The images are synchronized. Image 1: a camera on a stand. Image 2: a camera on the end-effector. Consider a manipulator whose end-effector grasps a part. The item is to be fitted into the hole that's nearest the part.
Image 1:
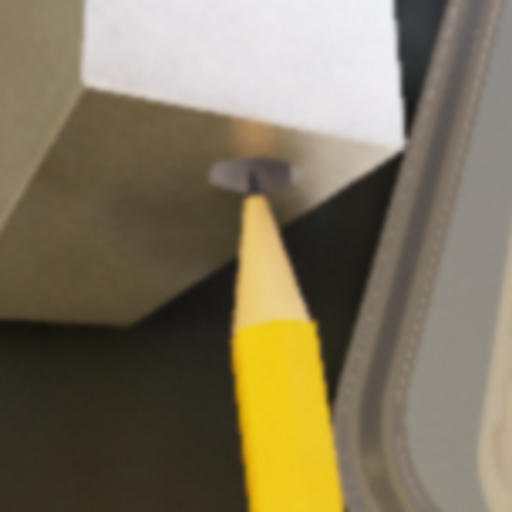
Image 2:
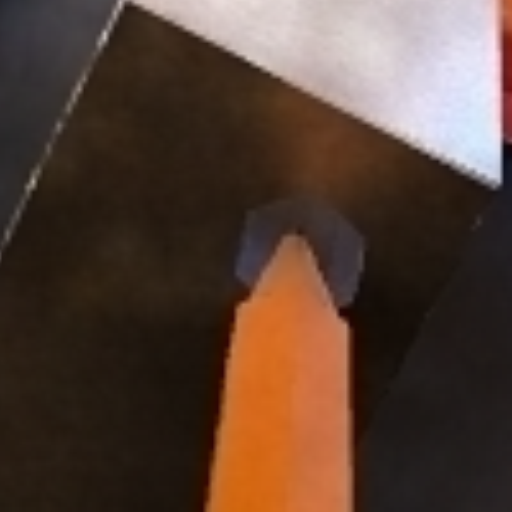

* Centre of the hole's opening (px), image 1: [255, 175]
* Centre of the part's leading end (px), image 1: [251, 172]
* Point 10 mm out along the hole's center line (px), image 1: [257, 271]
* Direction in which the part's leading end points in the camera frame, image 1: [-0.16, -0.92, 0.36]
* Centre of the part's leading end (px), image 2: [295, 228]
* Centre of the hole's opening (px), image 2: [300, 256]
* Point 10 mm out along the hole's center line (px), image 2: [281, 335]
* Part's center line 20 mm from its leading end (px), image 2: [285, 381]
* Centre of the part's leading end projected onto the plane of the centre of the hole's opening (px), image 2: [296, 223]
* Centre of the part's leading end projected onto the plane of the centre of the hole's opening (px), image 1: [251, 166]
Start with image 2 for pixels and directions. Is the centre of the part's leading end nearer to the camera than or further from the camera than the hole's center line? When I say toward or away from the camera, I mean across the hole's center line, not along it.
Nearer
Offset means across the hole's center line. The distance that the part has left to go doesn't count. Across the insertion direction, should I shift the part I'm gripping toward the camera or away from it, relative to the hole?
I should shift it away from the camera.
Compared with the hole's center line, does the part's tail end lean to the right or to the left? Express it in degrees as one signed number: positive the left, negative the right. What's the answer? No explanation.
-4.8
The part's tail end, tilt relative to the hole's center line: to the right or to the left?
Right
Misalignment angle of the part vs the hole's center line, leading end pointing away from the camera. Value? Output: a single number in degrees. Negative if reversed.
4.5
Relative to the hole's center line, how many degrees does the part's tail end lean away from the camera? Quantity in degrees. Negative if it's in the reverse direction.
-4.5
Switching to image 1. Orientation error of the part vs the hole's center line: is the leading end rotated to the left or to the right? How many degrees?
5.7° left
